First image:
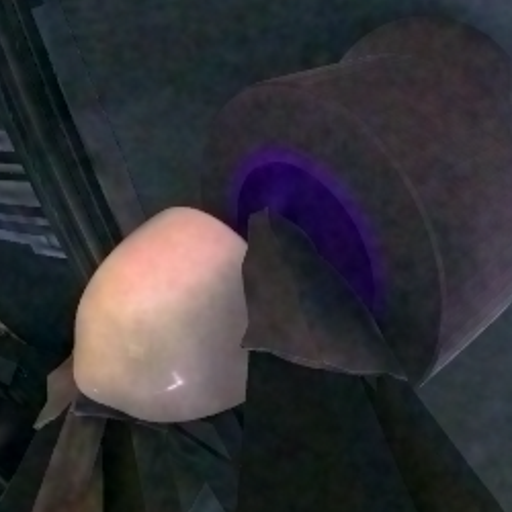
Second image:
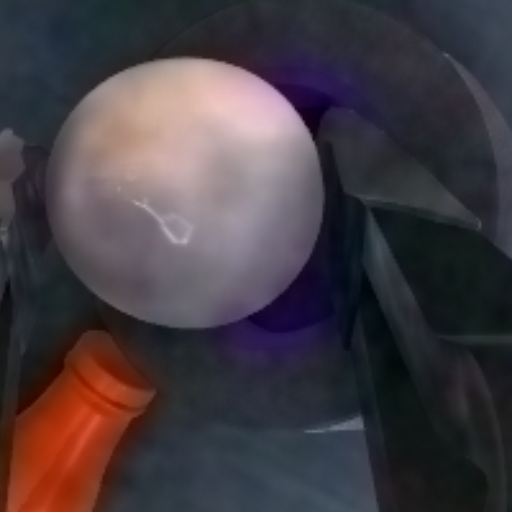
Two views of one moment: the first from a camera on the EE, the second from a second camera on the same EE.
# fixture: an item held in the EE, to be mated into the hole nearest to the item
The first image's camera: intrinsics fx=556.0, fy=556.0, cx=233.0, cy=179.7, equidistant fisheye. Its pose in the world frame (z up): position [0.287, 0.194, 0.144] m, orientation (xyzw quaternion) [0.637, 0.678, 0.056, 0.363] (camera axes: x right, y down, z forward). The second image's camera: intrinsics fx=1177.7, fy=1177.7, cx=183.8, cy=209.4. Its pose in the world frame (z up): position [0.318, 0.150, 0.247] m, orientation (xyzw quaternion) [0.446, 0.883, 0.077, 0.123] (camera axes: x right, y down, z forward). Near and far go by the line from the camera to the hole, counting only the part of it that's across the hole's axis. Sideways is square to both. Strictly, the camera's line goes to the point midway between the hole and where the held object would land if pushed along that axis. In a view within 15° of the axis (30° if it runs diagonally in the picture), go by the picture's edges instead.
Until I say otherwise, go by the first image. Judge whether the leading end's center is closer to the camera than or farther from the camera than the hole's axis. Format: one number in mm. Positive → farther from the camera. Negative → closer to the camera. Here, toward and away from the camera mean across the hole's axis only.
5
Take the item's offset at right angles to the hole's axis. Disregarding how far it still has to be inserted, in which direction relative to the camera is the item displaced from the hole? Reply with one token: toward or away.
away
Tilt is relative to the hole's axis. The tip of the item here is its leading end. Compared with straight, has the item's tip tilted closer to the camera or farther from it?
Farther from the camera.
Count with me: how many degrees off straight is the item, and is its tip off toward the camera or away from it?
7 degrees, away from the camera.
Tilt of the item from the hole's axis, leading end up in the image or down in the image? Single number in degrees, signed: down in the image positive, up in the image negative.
-6
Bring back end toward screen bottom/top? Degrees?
Toward screen top, 6°
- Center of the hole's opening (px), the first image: [297, 256]
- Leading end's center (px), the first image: [215, 298]
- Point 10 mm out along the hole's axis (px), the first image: [259, 276]
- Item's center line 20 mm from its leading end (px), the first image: [134, 350]
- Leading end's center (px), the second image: [195, 193]
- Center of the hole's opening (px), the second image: [271, 206]
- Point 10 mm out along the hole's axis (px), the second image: [246, 196]
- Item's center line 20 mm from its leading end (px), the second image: [148, 182]
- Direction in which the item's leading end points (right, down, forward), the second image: [0.31, 0.06, 0.95]
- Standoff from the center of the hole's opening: 18 mm
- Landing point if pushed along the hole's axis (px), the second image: [244, 211]
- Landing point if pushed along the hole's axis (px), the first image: [286, 263]
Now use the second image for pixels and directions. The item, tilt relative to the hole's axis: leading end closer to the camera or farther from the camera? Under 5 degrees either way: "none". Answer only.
Farther
